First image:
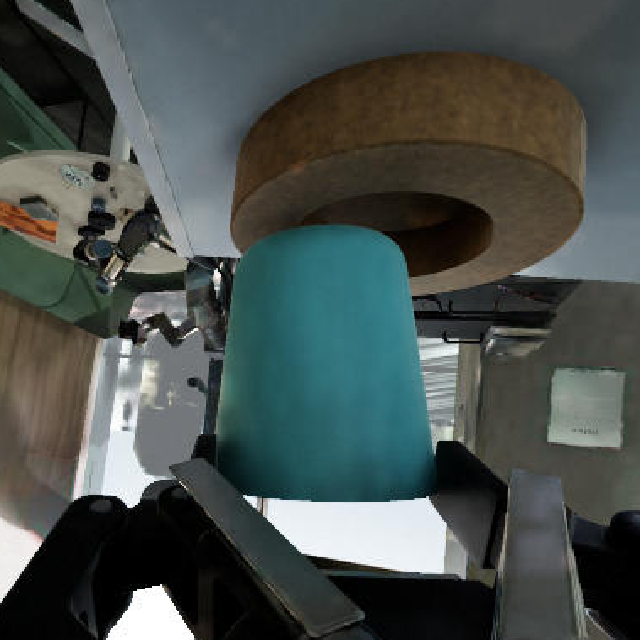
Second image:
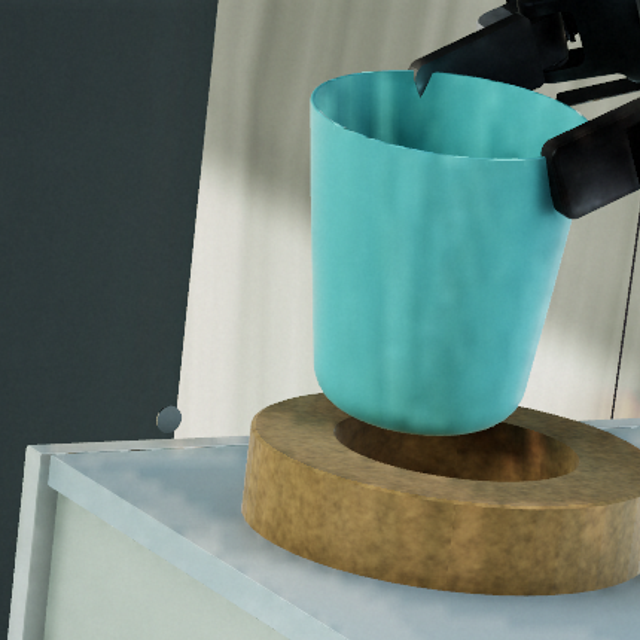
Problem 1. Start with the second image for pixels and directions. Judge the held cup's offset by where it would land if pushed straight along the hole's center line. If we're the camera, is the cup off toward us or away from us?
away from us
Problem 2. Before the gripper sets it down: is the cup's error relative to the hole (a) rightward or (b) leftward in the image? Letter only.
b
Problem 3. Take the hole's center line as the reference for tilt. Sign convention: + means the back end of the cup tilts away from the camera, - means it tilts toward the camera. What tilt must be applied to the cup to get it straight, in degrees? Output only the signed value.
+7
